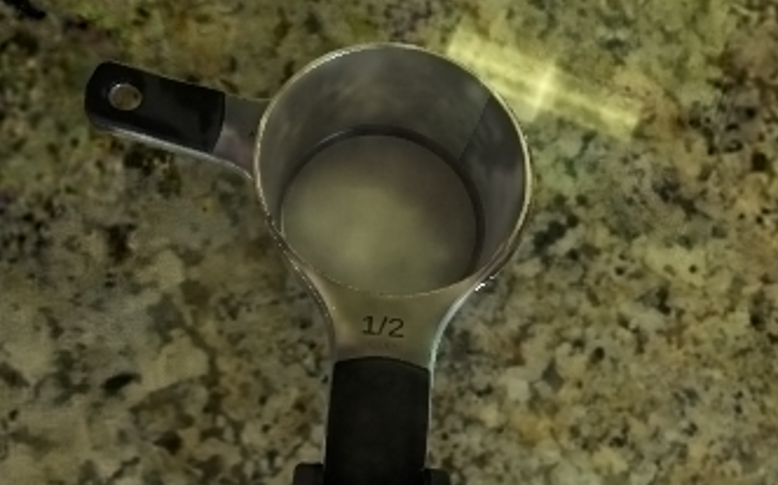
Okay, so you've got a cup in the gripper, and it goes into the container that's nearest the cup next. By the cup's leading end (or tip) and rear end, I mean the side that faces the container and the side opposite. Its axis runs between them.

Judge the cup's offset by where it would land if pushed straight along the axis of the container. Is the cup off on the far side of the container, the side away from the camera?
No
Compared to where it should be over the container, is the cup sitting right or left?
left
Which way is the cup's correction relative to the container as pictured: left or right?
Right
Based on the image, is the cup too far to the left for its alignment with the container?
Yes
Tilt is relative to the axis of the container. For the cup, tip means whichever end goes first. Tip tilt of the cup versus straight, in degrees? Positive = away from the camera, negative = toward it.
-6°
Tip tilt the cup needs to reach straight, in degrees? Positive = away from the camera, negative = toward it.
+6°
